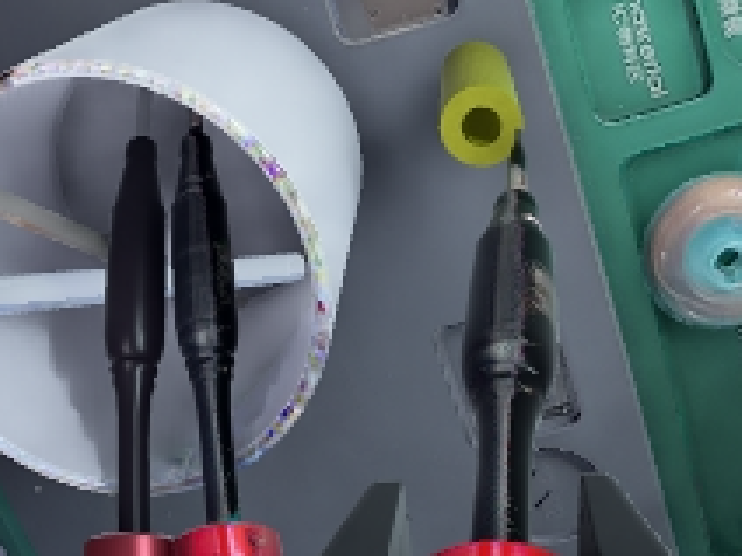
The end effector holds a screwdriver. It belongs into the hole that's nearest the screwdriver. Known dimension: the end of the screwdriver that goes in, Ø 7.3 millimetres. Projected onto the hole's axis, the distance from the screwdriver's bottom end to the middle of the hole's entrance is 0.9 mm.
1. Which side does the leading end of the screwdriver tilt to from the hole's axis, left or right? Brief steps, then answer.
Leading end at (519,128)
50 mm back along its center line: (514,250)
If it were straight, that would be at (540,210)
The difference has a component of 25.2 px left
At about 6.62 px/mm, that's 25.2 / 6.62 = 3.8 mm
Its tail end leans asin(3.8 / 50) = 4° that way, so its leading end points right
Answer: right
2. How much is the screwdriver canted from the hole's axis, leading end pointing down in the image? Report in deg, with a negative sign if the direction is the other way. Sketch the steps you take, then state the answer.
Leading end at (519,128)
50 mm back along its center line: (514,250)
If it were straight, that would be at (540,210)
The difference has a component of 40.5 px down in the image
At about 6.24 px/mm, that's 40.5 / 6.24 = 6.5 mm
Its tail end leans asin(6.5 / 50) = 7° that way, so its leading end points up in the image
Answer: -7
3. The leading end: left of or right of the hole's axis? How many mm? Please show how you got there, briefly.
Leading end at (519,128), hole at (481,126)
Gap along the axis ≈ 0.9 mm
Pushed straight in, it lands at (518,127)
Its miss has a component of 37.2 px right
Scale that way ≈ 5.13 px/mm
Offset = 37.2 / 5.13 = 7.3 mm
Answer: right, 7.3 mm
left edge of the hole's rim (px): (461,126)
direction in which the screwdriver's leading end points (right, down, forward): [0.05, -0.37, 0.93]
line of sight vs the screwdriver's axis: 22°
